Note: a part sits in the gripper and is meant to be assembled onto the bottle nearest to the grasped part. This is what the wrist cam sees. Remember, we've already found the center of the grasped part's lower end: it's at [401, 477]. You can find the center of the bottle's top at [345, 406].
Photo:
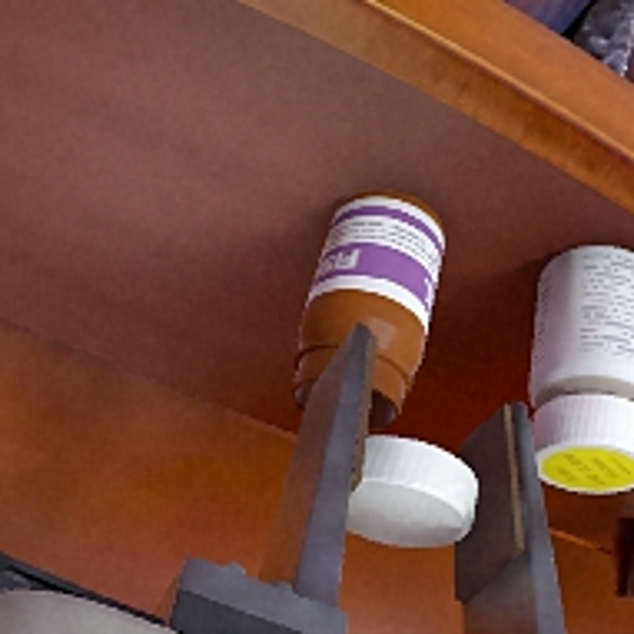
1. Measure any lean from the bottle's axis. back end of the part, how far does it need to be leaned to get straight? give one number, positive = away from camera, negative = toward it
+6°
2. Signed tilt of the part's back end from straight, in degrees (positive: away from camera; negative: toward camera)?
-6°
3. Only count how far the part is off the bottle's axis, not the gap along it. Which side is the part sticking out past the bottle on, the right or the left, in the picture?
right
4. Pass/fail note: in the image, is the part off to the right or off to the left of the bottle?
Off to the right
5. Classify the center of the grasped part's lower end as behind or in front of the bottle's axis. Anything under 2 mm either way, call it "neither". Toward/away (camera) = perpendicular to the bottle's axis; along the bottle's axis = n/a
in front
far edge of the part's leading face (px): [391, 508]
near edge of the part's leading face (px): [413, 440]
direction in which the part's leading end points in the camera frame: [0.18, -0.81, 0.56]
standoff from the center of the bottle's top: 25.1 mm
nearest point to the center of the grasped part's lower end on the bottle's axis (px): [325, 488]
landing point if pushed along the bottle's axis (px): [418, 388]
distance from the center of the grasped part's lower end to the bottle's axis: 26.4 mm
